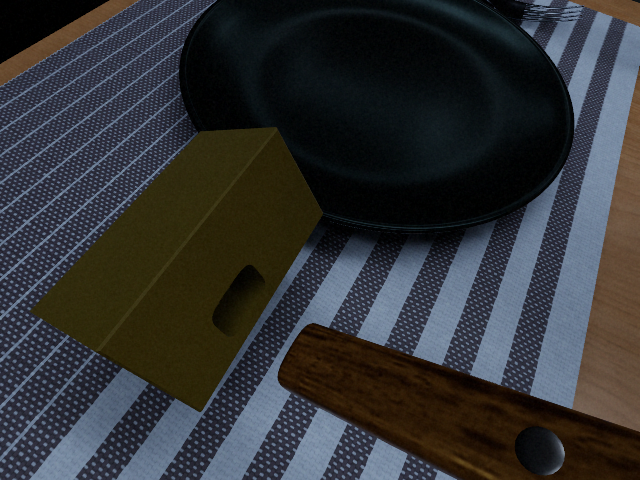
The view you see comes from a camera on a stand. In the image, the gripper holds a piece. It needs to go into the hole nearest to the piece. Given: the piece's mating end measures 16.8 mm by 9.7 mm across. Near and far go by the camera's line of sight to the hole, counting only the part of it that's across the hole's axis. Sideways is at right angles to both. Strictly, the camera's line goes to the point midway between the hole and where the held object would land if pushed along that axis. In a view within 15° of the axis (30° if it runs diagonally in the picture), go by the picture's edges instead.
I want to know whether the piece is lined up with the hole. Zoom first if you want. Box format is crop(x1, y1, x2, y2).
crop(170, 110, 540, 480)
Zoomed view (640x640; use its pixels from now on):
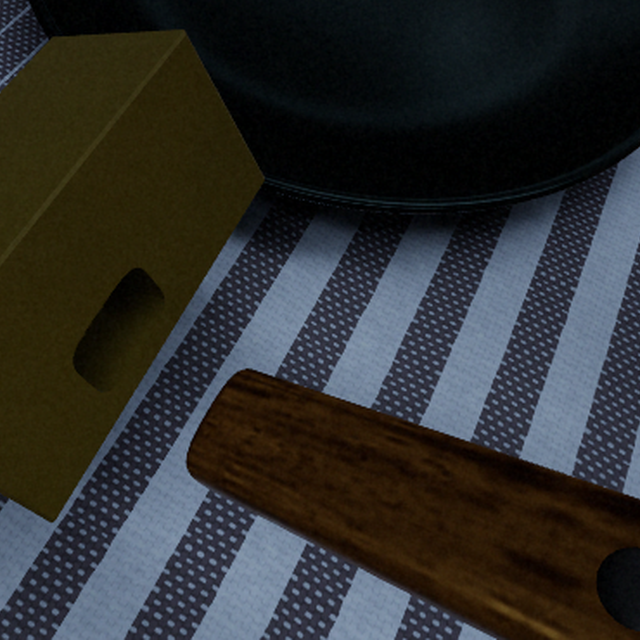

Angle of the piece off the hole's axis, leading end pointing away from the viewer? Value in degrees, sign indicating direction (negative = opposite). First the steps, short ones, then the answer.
If it were straight, the piece would be seen about 56° from end-on
It's seen about 42° from end-on
Its back end leans 56 - 42 = 14° toward the viewer, so its leading end points away from the viewer
=> 14
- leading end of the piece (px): (218, 423)
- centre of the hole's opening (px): (121, 329)
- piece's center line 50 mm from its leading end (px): (568, 570)
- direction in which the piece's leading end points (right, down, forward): [-0.66, -0.04, 0.75]

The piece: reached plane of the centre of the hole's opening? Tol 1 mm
no
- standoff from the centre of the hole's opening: 21.7 mm
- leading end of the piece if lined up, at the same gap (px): (226, 361)
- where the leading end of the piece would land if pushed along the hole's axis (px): (115, 384)
